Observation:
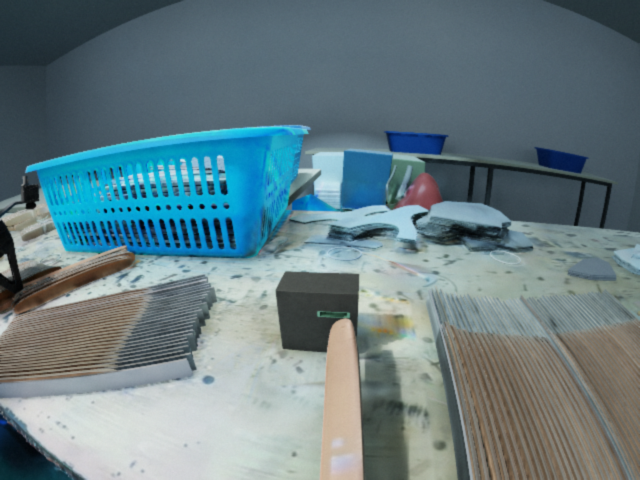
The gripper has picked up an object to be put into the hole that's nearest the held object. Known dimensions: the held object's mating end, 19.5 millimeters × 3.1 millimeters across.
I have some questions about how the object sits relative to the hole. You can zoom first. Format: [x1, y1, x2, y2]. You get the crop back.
[280, 280, 400, 400]
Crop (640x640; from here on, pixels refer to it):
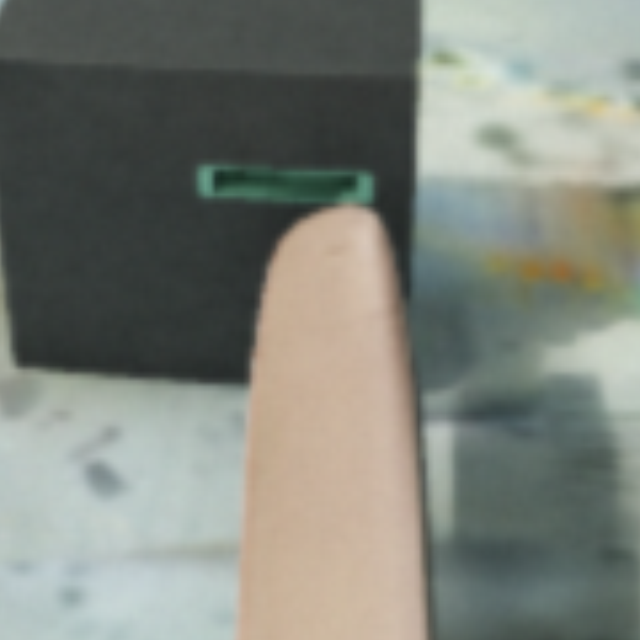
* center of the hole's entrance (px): (285, 185)
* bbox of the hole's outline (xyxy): [212, 169, 358, 200]
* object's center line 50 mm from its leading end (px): (335, 499)
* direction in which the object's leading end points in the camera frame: [0.05, -0.42, 0.91]
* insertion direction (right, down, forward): [0.13, -0.35, 0.93]
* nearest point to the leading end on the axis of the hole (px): (280, 218)
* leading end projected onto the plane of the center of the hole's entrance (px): (334, 184)
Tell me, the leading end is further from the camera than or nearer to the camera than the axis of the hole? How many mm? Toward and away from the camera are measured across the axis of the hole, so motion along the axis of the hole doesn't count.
nearer, 1.3 mm
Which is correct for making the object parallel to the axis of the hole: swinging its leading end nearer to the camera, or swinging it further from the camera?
further
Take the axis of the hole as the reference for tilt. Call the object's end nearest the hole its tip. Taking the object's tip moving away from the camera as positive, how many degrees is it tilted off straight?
-4°
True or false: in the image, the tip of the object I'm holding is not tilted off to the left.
False
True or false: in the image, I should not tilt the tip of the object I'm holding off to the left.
True
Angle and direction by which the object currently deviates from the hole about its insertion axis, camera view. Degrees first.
22° counterclockwise
